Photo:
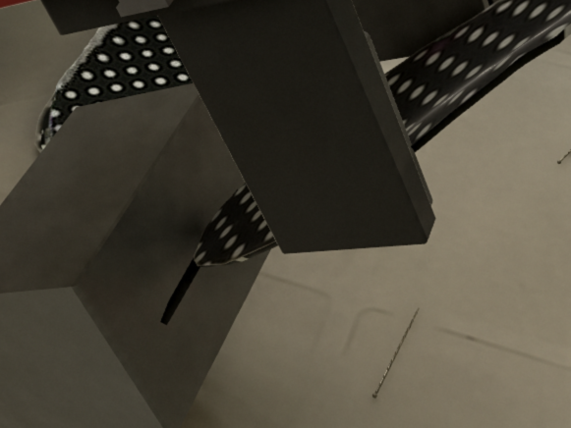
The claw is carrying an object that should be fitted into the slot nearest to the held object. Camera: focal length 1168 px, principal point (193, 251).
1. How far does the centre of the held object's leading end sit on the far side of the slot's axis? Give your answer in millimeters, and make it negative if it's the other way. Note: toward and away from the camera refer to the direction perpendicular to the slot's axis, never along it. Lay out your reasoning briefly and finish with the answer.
Leading end at (204, 235), slot at (202, 253)
Gap along the axis ≈ 0.7 mm
Pushed straight in, it lands at (201, 236)
Its miss has a component of 1.2 px away from the camera
Scale that way ≈ 2.41 px/mm
Offset = 1.2 / 2.41 = 0.5 mm
=> 0.5
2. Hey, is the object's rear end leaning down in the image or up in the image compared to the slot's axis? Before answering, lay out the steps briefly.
Leading end at (204, 235)
50 mm back along its center line: (356, 140)
If it were straight, that would be at (404, 212)
The difference has a component of 76.1 px up in the image
At about 4.92 px/mm, that's 76.1 / 4.92 = 15.5 mm
Its rear end leans asin(15.5 / 50) = 18° that way, so its leading end points down in the image
=> Up
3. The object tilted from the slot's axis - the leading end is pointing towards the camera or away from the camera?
Away
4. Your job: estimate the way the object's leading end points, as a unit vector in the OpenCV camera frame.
[-0.60, 0.37, 0.71]
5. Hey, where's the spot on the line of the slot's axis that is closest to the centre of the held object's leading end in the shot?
(204, 252)
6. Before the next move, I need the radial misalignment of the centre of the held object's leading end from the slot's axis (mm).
3.9 mm
